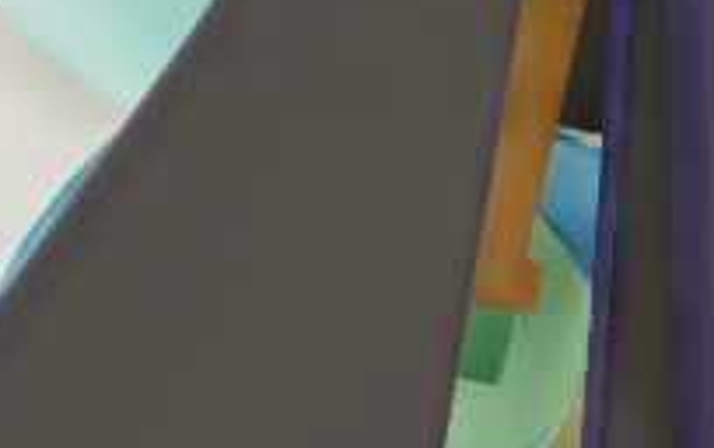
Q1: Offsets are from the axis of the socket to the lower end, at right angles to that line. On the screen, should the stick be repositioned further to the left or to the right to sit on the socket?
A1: It should be repositioned further to the left.
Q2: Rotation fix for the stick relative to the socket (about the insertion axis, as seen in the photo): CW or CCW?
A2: CW
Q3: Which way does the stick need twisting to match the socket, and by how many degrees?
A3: Clockwise, 9°
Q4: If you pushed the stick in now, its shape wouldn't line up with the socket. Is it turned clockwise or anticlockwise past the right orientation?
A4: It's turned anticlockwise past it.
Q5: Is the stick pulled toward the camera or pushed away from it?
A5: pushed
